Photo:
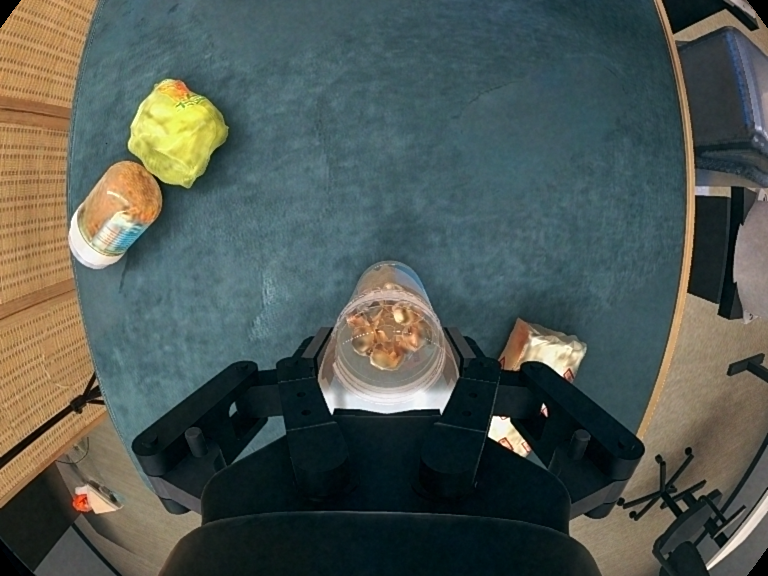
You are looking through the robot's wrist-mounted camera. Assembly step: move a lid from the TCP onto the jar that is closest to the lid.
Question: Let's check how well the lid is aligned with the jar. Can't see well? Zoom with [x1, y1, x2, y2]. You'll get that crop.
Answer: [240, 220, 480, 460]
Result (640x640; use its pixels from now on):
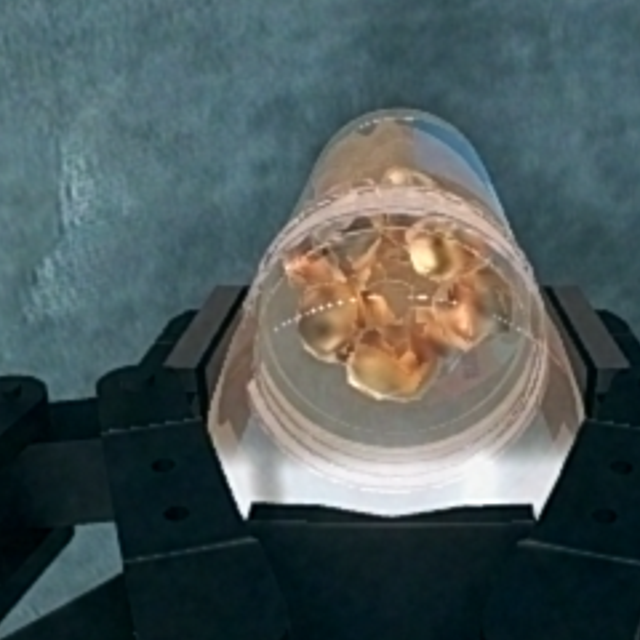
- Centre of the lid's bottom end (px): (396, 400)
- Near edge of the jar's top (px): (397, 206)
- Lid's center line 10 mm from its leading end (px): (396, 439)
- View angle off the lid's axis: 35°
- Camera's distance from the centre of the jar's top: 14.6 cm
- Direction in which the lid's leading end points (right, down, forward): [0.01, -0.34, 0.94]
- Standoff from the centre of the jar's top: 13 mm
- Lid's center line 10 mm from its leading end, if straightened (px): (395, 432)
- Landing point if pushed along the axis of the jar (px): (397, 363)
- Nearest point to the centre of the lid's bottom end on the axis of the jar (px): (392, 398)

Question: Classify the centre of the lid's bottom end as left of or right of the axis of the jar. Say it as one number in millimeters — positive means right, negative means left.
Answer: 1

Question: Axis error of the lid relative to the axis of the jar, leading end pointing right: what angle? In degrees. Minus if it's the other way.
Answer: -1

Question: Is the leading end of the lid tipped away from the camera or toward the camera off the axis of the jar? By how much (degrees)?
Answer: 6° toward

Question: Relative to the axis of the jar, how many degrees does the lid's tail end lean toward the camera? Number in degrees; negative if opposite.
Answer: -6

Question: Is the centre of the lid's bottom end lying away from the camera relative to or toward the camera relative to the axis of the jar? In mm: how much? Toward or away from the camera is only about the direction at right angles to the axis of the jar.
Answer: 0 mm
